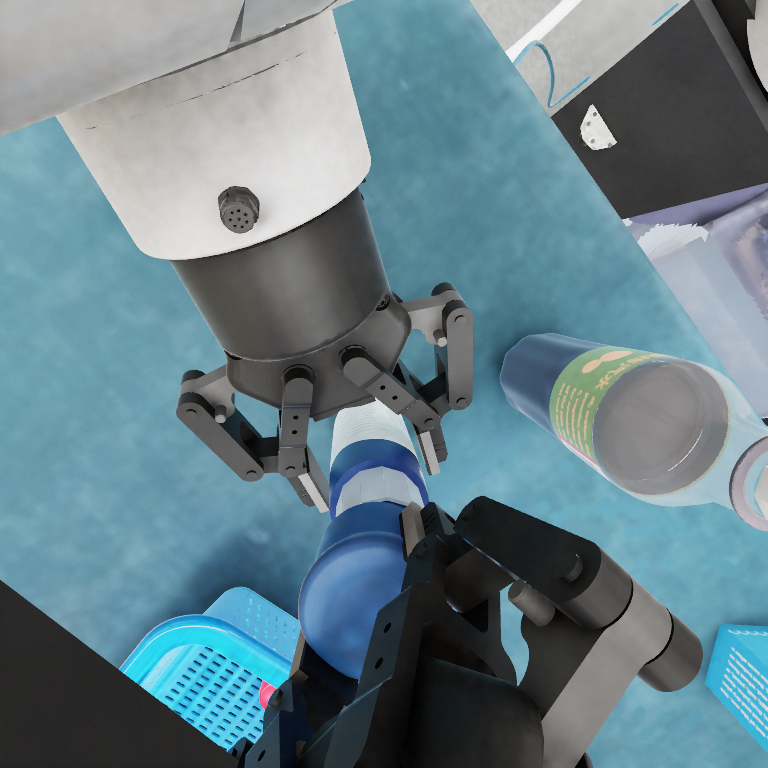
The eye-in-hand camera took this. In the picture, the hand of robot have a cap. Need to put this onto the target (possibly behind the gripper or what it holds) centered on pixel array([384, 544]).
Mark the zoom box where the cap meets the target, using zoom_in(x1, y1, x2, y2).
zoom_in(260, 420, 500, 660)
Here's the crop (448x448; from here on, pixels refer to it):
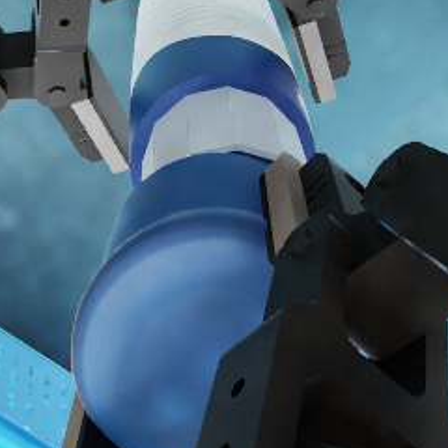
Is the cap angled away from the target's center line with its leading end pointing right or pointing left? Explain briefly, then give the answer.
Leading end at [217, 256]
30 mm back along its center line: [215, 338]
If it were straight, that would be at [226, 344]
The difference has a component of 9.5 px left
At about 5.68 px/mm, that's 9.5 / 5.68 = 1.7 mm
Its rear end leans asin(1.7 / 30) = 3° that way, so its leading end points right
So: right
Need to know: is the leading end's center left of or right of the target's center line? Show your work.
Leading end at [217, 256], target at [232, 232]
Gap along the axis ≈ 3.6 mm
Pushed straight on, it lands at [216, 247]
Its miss has a component of 17.8 px left
Scale that way ≈ 4.74 px/mm
Offset = 17.8 / 4.74 = 3.8 mm
So: left
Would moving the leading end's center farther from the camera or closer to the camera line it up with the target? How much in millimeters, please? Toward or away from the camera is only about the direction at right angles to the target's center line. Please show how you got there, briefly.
Leading end at [217, 256], target at [232, 232]
Gap along the axis ≈ 3.6 mm
Pushed straight on, it lands at [216, 247]
Its miss has a component of 13.5 px farther from the camera
Scale that way ≈ 4.36 px/mm
Offset = 13.5 / 4.36 = 3.1 mm
So: closer, 3.1 mm
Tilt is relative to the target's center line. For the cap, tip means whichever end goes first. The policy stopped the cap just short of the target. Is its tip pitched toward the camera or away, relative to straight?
Its tip is pitched away from the camera.
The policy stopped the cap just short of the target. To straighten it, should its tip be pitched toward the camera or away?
Its tip should be pitched toward the camera.
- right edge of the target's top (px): [325, 220]
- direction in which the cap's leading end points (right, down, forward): [0.00, -0.14, 0.99]
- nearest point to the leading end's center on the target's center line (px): [234, 240]
